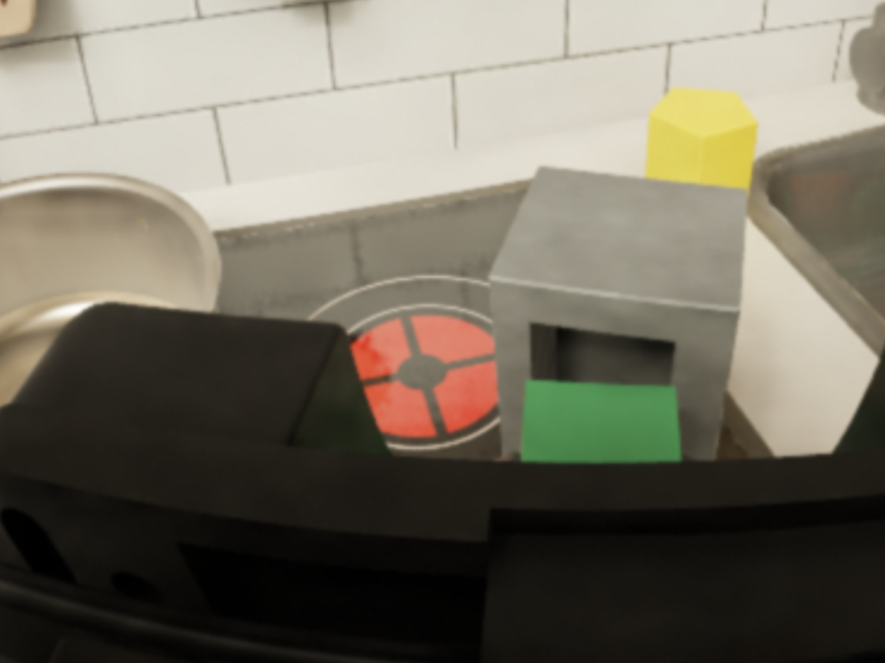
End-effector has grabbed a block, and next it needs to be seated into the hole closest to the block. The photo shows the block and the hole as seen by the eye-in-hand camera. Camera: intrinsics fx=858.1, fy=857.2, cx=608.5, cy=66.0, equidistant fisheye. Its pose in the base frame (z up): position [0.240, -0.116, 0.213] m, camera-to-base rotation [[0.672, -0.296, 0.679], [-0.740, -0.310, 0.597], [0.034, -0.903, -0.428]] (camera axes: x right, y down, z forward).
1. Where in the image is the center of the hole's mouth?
(599, 403)
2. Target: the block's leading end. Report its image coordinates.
(590, 434)
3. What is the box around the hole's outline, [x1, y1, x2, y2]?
[529, 321, 675, 472]
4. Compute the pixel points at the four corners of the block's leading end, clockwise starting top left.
(525, 379), (675, 386), (643, 478), (518, 473)
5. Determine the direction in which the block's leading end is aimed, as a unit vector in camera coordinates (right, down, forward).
[-0.02, -0.60, 0.80]
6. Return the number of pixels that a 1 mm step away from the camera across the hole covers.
3.2
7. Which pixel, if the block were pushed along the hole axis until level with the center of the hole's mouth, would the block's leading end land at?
(598, 402)
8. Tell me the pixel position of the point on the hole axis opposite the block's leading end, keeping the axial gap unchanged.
(591, 435)
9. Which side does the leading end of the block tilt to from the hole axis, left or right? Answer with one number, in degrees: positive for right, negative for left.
-12
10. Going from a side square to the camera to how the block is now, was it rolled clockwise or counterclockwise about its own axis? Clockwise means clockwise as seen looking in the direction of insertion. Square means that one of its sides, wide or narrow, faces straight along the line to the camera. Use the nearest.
clockwise
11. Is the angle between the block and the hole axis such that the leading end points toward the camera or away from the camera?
toward
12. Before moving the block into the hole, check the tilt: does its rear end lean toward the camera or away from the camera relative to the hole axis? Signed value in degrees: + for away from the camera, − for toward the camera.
11
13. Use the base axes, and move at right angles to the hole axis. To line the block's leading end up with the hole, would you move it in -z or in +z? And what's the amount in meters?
-z, 0.0003 m
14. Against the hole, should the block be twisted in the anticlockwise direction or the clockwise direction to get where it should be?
anticlockwise
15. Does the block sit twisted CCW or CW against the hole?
It sits twisted 6° CW.
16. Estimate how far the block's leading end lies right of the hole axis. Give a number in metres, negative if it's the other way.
-0.0002
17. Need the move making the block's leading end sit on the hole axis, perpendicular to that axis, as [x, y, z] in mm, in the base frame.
[0.1, -0.1, -0.3]
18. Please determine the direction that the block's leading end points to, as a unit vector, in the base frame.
[0.71, 0.68, 0.21]
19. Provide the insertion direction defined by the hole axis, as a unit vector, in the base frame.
[0.84, 0.54, 0.00]
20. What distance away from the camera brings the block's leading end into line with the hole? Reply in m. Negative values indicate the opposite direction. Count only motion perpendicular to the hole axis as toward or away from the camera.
0.0002
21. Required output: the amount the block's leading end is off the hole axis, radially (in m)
0.0003 m
